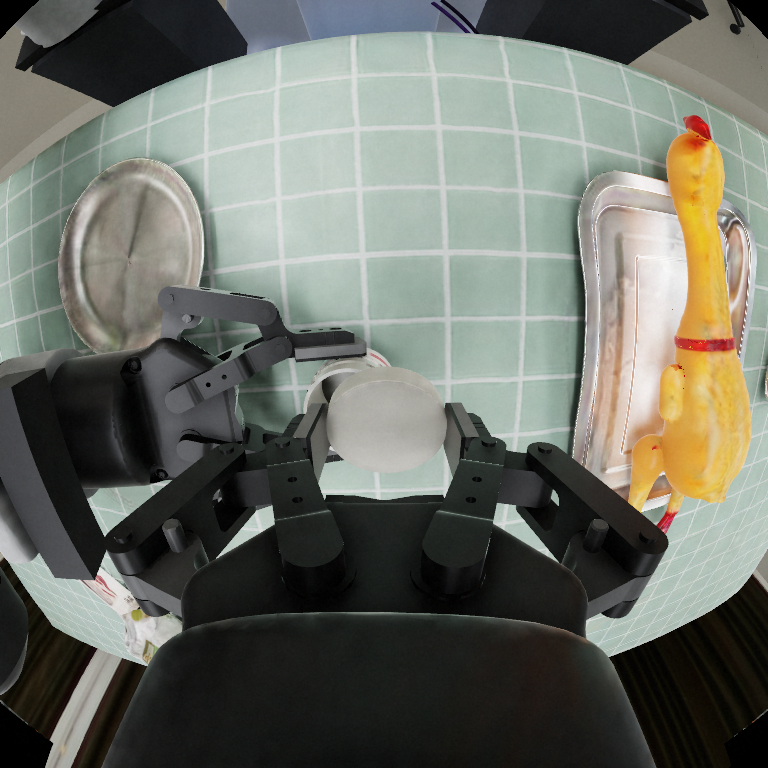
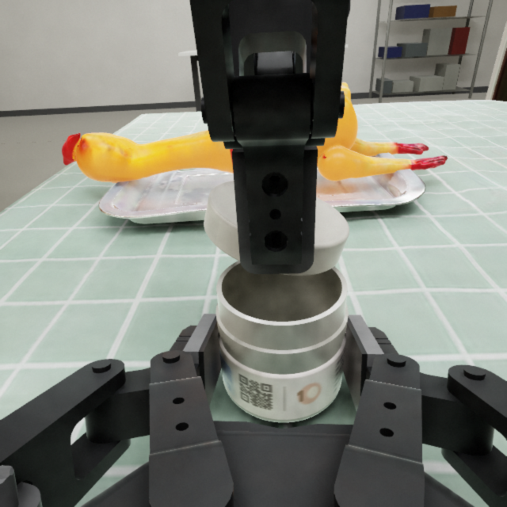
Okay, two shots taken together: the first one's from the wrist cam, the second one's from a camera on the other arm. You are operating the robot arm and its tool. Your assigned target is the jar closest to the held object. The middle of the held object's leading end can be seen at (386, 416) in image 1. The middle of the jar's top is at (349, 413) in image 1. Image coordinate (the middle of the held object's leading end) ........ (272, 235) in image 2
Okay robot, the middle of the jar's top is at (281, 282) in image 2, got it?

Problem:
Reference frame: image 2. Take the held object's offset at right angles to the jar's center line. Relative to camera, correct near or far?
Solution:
Near
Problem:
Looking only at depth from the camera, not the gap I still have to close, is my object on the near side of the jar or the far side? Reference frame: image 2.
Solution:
It's on the far side.
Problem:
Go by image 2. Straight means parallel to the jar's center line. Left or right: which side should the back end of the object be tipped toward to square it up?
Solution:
Left
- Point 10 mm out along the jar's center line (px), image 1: (347, 422)
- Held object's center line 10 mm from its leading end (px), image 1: (386, 430)
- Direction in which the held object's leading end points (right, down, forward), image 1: [0.01, -0.55, 0.83]
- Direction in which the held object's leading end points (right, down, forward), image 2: [-0.22, 0.84, 0.50]
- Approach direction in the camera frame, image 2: [0.04, 0.87, 0.49]
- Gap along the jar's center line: 9.8 mm
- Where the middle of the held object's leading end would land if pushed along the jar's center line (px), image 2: (273, 257)
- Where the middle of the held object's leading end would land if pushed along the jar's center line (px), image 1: (386, 407)
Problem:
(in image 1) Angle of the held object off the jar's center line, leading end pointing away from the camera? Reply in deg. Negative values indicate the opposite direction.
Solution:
-15.3
